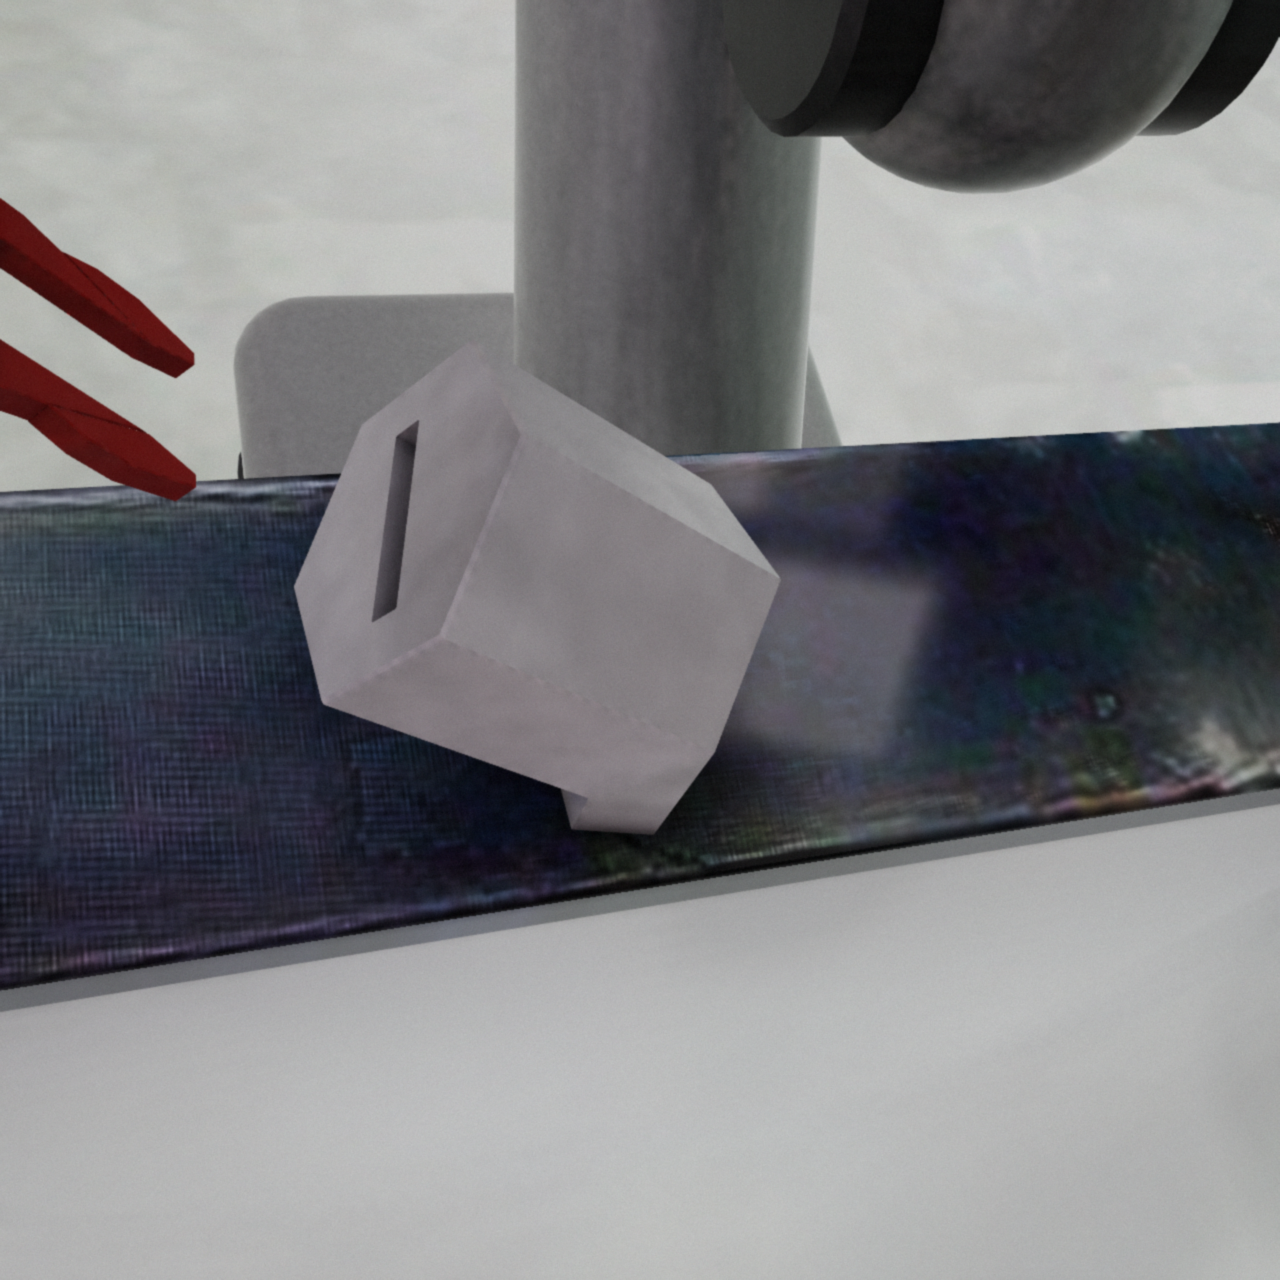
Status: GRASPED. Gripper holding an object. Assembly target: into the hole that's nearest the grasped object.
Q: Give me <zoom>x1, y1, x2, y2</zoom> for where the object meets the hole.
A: <zoom>60, 40, 710, 690</zoom>
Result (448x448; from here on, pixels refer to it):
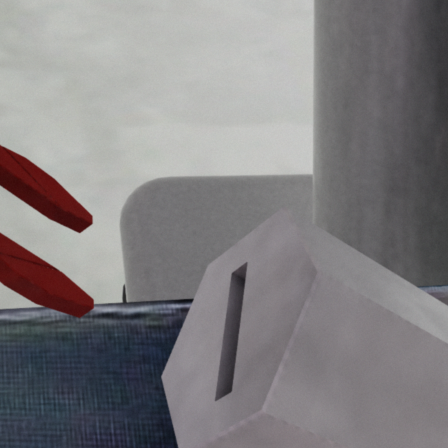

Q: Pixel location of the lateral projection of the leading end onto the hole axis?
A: [88, 260]

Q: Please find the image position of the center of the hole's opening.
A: [231, 329]

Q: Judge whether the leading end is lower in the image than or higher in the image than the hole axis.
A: lower

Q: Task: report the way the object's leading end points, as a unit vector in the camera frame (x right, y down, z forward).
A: [0.52, 0.40, 0.76]

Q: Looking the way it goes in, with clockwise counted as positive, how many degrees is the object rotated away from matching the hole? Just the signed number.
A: -15

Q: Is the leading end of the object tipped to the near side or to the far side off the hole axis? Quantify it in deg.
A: far side, 12°

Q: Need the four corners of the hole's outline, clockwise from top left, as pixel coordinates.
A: [231, 273], [247, 261], [231, 391], [214, 401]

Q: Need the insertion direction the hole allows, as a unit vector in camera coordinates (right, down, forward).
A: [0.71, 0.34, 0.61]

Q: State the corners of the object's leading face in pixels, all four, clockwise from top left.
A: [79, 224], [93, 214], [94, 310], [79, 320]

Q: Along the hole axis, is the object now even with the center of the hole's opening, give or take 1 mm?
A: no

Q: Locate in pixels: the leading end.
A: [86, 265]

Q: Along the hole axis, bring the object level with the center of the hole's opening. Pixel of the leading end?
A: [230, 333]

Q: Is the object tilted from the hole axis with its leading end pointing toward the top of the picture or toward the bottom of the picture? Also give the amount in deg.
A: down, 8°

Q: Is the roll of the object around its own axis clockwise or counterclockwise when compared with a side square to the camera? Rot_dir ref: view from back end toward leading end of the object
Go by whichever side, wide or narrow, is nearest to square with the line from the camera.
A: clockwise

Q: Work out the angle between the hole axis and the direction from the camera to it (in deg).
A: 64°
